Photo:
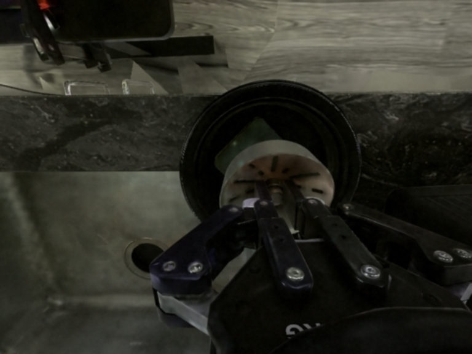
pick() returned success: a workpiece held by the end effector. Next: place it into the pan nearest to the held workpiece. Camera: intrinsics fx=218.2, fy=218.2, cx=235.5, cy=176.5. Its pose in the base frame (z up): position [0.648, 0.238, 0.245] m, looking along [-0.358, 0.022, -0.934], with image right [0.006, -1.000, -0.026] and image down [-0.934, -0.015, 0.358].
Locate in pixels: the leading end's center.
(271, 182)
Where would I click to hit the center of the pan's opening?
(269, 179)
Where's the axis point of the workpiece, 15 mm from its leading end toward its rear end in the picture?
(274, 194)
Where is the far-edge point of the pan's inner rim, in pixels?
(288, 240)
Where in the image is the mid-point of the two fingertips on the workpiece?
(273, 192)
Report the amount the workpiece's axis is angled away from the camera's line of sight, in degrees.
40
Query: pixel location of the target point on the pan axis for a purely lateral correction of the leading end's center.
(273, 192)
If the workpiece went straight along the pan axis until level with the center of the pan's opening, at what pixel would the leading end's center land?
(267, 170)
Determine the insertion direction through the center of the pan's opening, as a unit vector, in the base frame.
[0.00, 0.00, -1.00]
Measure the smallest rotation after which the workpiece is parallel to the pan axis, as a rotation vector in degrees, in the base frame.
[-4, 16, 0]
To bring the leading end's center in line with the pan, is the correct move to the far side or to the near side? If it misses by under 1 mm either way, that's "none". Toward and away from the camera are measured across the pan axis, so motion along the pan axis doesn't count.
far side
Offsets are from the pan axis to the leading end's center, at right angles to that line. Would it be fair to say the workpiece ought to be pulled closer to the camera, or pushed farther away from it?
pushed
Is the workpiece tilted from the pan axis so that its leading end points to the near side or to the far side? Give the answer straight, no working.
near side
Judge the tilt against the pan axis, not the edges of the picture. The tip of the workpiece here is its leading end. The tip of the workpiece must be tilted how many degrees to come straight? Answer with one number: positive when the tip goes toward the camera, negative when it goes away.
-16°
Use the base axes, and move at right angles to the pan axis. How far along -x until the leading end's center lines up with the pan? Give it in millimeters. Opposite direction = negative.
+9.3
